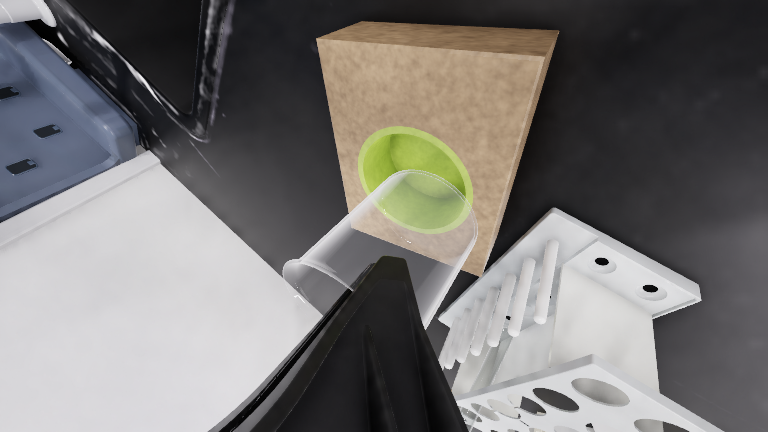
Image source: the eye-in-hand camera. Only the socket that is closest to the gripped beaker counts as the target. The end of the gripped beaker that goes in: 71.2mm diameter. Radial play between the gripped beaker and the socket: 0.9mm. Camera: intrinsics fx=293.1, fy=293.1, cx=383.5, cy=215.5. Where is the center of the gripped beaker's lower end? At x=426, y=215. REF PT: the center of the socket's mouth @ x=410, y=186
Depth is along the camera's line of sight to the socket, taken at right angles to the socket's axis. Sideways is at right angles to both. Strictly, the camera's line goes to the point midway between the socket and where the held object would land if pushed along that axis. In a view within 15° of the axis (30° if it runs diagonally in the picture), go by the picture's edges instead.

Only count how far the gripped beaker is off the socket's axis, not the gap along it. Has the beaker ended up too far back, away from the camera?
Yes
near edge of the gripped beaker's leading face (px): x=452, y=183
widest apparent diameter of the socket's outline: 113 px
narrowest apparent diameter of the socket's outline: 83 px
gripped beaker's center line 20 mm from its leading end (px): x=411, y=233
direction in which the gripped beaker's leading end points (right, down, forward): [0.55, -0.58, 0.60]
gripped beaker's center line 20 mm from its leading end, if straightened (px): x=413, y=234
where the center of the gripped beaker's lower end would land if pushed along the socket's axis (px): x=429, y=211
